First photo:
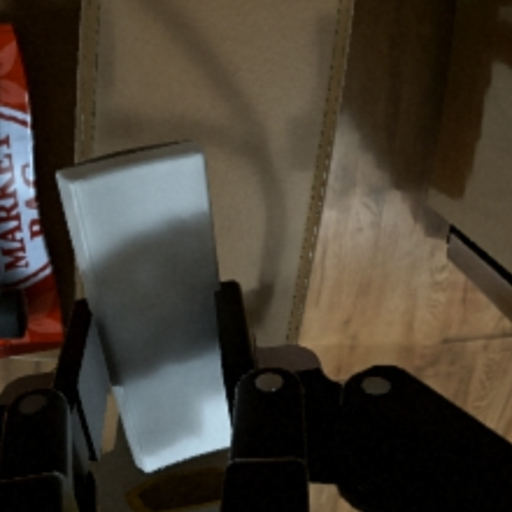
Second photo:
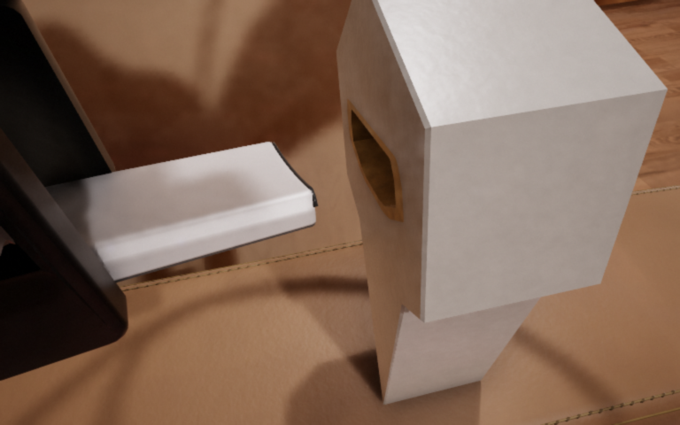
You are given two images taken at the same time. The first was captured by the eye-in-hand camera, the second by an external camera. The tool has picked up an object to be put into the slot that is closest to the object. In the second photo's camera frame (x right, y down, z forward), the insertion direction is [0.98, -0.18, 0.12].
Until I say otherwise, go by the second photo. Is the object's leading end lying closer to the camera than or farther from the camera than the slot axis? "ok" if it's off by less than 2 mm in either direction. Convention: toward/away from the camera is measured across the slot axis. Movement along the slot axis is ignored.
Closer

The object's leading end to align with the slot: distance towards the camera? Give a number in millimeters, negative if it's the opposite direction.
-3

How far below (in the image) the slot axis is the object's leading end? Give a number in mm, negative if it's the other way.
1

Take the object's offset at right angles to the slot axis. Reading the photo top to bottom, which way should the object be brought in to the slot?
Toward the top

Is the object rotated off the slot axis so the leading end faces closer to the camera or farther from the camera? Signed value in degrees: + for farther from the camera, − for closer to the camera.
12.2

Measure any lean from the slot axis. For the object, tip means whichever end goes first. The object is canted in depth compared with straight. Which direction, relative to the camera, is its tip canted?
Away from the camera

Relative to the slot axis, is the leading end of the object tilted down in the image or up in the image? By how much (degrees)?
Up, 3.8°

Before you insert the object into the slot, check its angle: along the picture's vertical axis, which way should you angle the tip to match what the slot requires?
Down
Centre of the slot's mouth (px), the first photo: [194, 488]
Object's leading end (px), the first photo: [187, 452]
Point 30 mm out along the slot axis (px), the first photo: [201, 418]
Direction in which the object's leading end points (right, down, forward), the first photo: [0.11, 0.85, 0.52]
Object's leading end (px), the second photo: [295, 180]
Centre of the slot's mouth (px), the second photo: [370, 160]
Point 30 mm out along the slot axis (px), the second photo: [233, 183]
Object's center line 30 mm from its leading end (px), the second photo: [140, 217]
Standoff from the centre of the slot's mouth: 17 mm
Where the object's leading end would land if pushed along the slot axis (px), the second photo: [374, 166]
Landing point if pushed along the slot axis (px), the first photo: [184, 490]

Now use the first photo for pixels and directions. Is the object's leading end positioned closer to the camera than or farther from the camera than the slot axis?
Closer

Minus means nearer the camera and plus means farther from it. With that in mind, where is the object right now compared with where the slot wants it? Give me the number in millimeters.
-1 mm
